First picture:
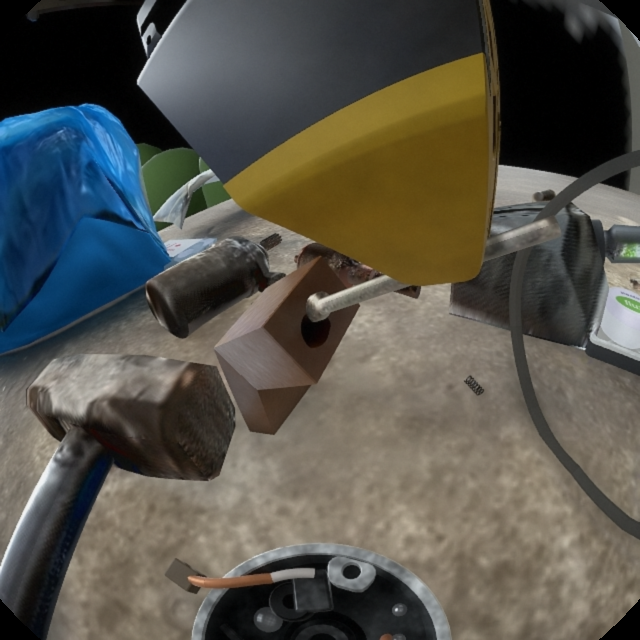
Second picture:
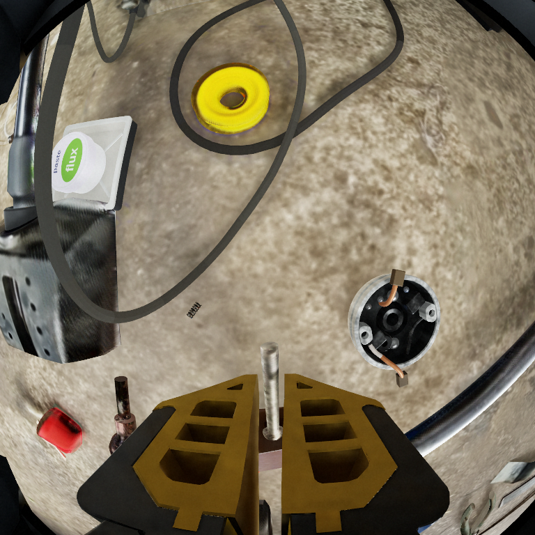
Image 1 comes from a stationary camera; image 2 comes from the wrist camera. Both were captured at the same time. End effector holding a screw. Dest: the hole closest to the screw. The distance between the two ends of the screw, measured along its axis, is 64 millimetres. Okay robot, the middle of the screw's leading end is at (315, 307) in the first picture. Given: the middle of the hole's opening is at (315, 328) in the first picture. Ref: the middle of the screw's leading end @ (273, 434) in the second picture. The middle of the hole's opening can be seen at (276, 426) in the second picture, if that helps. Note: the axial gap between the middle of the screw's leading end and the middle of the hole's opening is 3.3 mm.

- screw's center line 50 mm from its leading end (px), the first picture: (490, 246)
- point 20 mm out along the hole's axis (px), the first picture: (367, 310)
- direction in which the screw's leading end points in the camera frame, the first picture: [-0.66, 0.20, 0.72]
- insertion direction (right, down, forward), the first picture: [-0.66, 0.24, 0.72]
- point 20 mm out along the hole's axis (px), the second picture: (275, 408)
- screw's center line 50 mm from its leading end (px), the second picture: (270, 374)
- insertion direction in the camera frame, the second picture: [0.06, 0.84, 0.55]
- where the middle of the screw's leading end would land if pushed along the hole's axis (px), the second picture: (273, 436)
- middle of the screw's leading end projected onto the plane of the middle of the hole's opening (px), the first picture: (308, 310)
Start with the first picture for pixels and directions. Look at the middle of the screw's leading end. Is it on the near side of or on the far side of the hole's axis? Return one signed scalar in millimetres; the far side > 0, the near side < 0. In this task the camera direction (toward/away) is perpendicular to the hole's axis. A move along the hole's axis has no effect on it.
-0.2
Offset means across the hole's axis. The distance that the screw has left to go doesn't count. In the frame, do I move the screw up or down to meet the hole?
down
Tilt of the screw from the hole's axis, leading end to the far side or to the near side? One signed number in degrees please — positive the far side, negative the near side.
0.6
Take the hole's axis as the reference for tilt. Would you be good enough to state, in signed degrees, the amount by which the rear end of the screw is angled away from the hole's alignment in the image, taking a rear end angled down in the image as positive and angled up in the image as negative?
+1.9°
